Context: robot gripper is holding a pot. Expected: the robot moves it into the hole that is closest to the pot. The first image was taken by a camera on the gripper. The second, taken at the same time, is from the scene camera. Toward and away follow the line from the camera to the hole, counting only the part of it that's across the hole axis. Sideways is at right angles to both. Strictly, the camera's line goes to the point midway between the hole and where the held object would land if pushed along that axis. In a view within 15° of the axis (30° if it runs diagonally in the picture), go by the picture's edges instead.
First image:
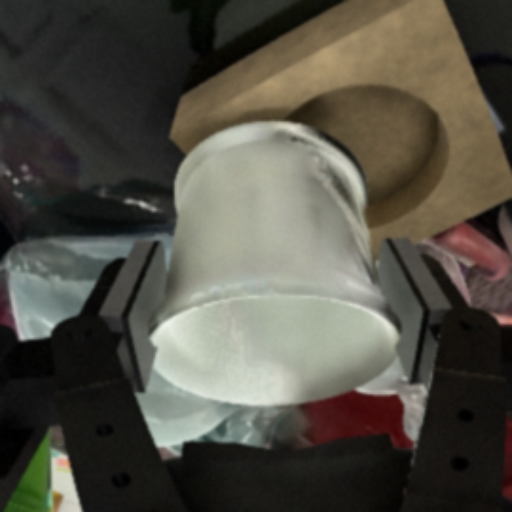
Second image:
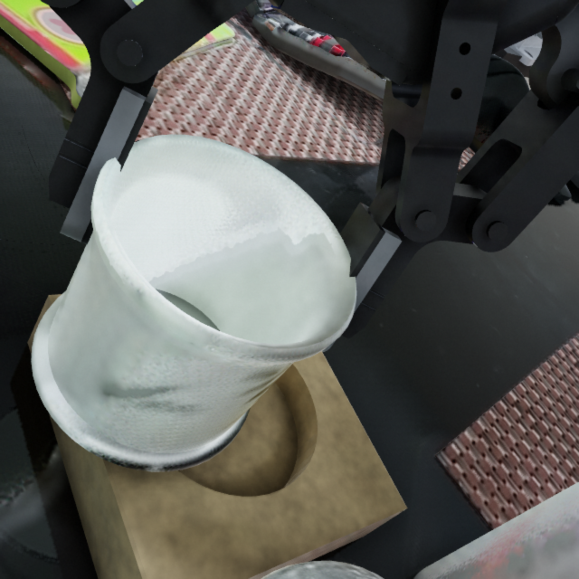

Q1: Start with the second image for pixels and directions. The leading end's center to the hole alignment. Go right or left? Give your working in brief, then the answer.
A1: Leading end at (147, 369), hole at (231, 398)
Gap along the axis ≈ 7.1 mm
Pushed straight in, it lands at (139, 381)
Its miss has a component of 82.5 px left
Scale that way ≈ 3.22 px/mm
Offset = 82.5 / 3.22 = 25.6 mm
Answer: right
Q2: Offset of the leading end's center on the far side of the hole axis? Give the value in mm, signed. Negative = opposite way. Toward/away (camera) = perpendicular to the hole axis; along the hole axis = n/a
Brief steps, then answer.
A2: The second image: leading end at (147, 369), hole at (231, 398)
The first image: leading end at (271, 196), hole at (358, 167)
Let g be the gap along the axis, d the offset away from the second image's camera, and s the offset to the right in the second image
s ≈ -25.6 mm
In the second image it looks -9.7 mm out along the axis: 0.66 g + 0.74 d + 0.07 s = -9.7
In the first image it looks 2.7 mm out along the axis: 0.65 g - 0.6 d + 0.47 s = 2.7
Solving: g = 7.0 mm, d = -16.9 mm
Answer: -16.9
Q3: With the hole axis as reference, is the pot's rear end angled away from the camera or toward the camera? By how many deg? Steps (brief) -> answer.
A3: If it were straight, the pot would be seen about 39° from end-on
It's seen about 37° from end-on
Its rear end leans 39 - 37 = 2° toward the camera, so its leading end points away from the camera
Answer: toward, 2°
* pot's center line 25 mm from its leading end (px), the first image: (271, 254)
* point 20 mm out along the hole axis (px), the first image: (367, 207)
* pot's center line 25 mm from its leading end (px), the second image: (180, 321)
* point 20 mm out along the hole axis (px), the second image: (260, 364)
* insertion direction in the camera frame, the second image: [-0.51, 0.61, 0.61]
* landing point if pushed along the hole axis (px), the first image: (271, 182)
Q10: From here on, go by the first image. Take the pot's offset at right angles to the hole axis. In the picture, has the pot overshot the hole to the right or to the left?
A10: It has overshot to the left.
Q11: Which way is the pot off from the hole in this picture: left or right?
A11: left
